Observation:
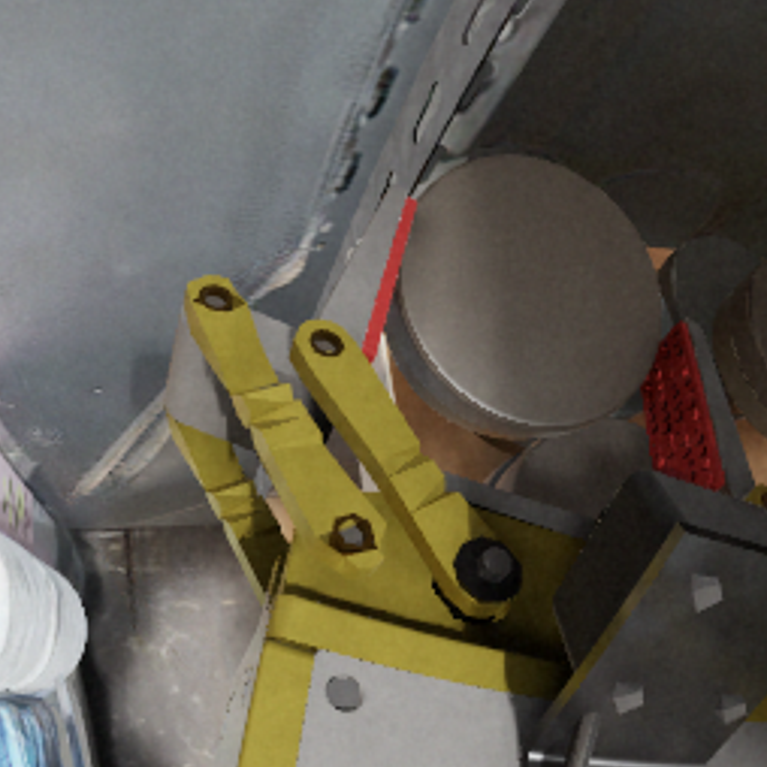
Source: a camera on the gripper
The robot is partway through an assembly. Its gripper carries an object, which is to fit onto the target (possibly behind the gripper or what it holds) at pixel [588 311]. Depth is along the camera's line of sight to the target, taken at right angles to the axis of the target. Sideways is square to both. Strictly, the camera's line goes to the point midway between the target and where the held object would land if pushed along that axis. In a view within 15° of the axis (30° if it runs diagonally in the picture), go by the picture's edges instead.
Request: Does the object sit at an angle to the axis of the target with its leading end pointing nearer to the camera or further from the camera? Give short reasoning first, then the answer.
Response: If it were straight, the object would be seen about 40° from end-on
It's seen about 29° from end-on
Its rear end leans 40 - 29 = 11° nearer to the camera, so its leading end points further from the camera
Answer: Further

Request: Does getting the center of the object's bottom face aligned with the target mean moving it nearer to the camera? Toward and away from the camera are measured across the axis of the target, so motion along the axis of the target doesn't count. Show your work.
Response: Leading end at (505, 311), target at (588, 311)
Gap along the axis ≈ 15.4 mm
Pushed straight on, it lands at (484, 335)
Its miss has a component of 89.9 px nearer to the camera
Scale that way ≈ 2.28 px/mm
Offset = 89.9 / 2.28 = 39.4 mm
Answer: No
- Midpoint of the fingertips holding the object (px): (536, 270)
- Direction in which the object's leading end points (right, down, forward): [-0.41, 0.30, 0.86]
